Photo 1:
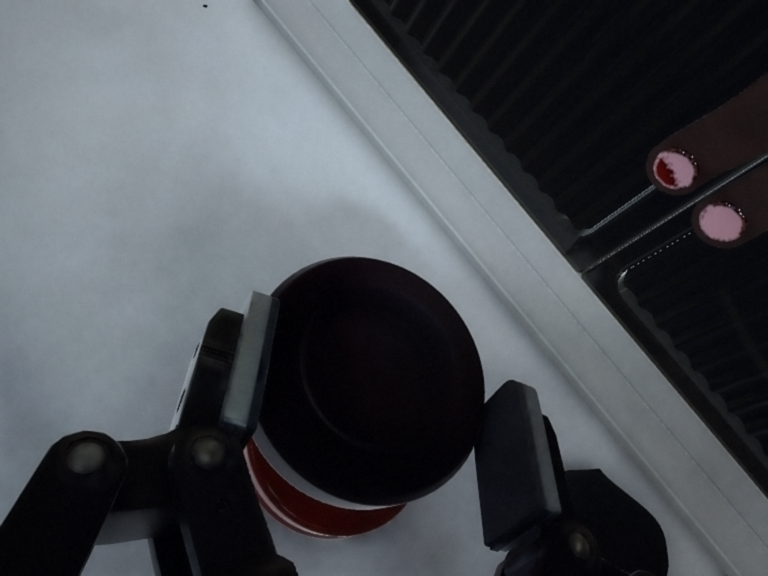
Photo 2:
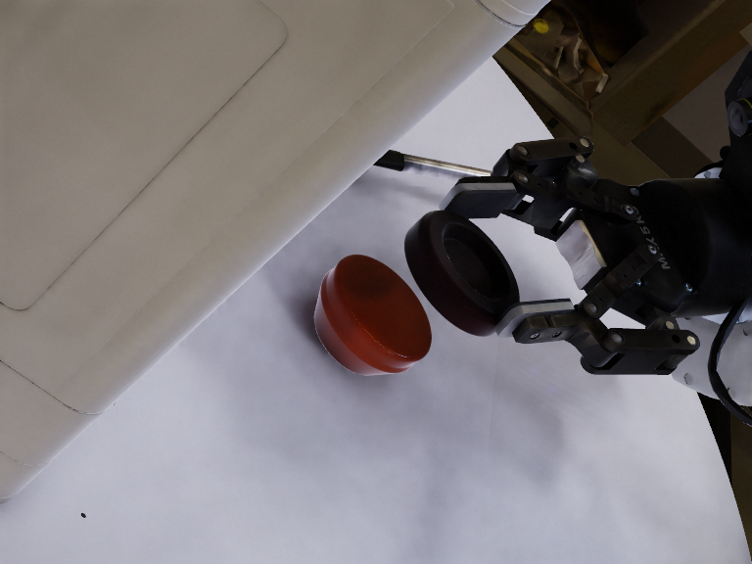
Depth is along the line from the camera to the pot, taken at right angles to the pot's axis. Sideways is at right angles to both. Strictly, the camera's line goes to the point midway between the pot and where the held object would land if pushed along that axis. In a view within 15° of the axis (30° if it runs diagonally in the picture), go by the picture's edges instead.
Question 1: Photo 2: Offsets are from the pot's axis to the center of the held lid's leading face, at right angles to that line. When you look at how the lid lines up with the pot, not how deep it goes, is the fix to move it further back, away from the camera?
Yes

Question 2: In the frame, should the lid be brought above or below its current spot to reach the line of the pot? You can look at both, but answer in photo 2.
Above

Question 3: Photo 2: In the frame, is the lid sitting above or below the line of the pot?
Below
